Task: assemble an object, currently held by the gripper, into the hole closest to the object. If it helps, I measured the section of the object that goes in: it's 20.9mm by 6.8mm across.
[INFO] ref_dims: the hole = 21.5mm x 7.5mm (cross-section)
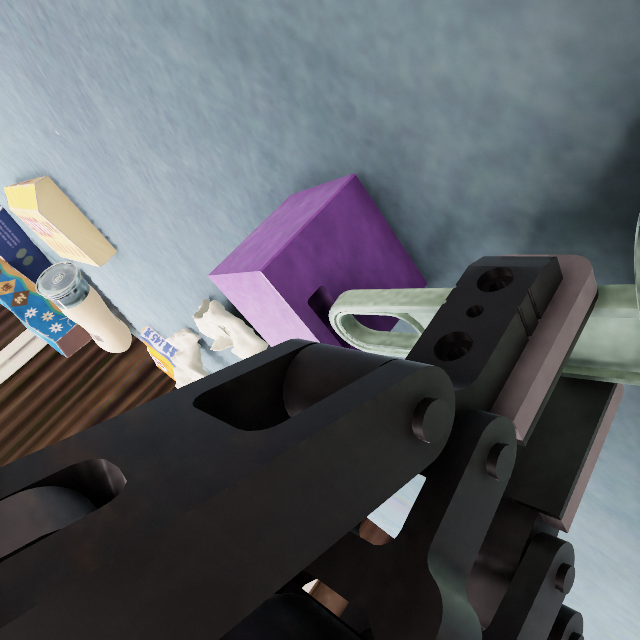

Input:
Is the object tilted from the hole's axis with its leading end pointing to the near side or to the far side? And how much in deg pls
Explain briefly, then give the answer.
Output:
Leading end at (338, 321)
50 mm back along its center line: (502, 330)
If it were straight, that would be at (475, 331)
The difference has a component of 31.0 px to the far side
At about 2.98 px/mm, that's 31.0 / 2.98 = 10.4 mm
Its tail end leans asin(10.4 / 50) = 12° that way, so its leading end points to the near side
So: 12° to the near side

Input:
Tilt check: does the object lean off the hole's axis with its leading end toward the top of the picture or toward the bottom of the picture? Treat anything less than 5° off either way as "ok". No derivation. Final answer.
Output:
ok

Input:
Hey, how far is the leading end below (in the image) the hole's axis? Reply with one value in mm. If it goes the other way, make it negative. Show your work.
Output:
Leading end at (338, 321), hole at (335, 319)
Gap along the axis ≈ 1.4 mm
Pushed straight in, it lands at (335, 320)
Its miss has a component of 1.6 px toward the bottom of the picture
Scale that way ≈ 3.37 px/mm
Offset = 1.6 / 3.37 = 0.5 mm
So: 0.5

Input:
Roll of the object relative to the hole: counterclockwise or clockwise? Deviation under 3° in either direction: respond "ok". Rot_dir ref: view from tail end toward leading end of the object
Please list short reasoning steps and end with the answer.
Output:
Across its leading end, its midline runs from (332, 329) to (343, 312)
Matched to the hole, that would run from (332, 329) to (343, 313)
So it's rolled about 1° counterclockwise
So: ok
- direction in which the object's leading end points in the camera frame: [-0.71, -0.04, 0.70]
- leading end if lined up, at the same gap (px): (337, 319)
